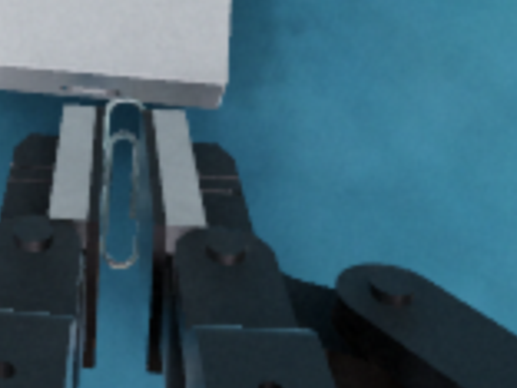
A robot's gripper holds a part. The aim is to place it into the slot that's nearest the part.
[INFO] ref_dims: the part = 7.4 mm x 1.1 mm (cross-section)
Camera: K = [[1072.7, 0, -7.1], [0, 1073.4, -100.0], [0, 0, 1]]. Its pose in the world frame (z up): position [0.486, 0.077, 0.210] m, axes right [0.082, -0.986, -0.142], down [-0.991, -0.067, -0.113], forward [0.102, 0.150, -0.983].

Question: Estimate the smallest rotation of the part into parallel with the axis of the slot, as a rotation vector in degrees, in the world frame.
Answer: [0, 3, 0]
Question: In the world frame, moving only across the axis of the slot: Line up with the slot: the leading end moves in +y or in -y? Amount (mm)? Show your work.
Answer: Move right ≈ -6.3 mm, along [-0.01, -1.00, -0.03]
Move away from the camera ≈ 4.8 mm, along [-0.29, 0.03, -0.96]
y: -6.3 × -1.0 + 4.8 × 0.03 = 6.4 mm
Final answer: +y, 6.4 mm
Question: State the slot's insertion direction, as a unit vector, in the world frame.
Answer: [0.96, 0.00, -0.29]
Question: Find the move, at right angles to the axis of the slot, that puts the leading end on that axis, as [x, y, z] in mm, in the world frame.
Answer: [-1.3, 6.5, -4.4]
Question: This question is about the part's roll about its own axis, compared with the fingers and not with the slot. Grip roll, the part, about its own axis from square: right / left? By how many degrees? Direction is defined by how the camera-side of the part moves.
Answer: Can't tell exactly from this view: somewhere between 12° left and 24° right. A closer look or another angle would help.
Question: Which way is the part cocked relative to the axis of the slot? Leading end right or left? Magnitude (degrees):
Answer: 0°
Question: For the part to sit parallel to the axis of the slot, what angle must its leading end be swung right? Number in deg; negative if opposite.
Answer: 0
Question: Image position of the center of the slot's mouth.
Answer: [90, 90]
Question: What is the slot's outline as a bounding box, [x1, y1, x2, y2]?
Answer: [62, 86, 118, 95]
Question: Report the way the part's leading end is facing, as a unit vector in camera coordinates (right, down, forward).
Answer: [0.11, -0.94, 0.33]
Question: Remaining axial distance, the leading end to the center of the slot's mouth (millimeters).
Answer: 1.4 mm
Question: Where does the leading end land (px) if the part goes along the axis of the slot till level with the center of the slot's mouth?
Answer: [127, 87]
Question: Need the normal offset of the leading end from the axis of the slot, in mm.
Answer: 8.0 mm
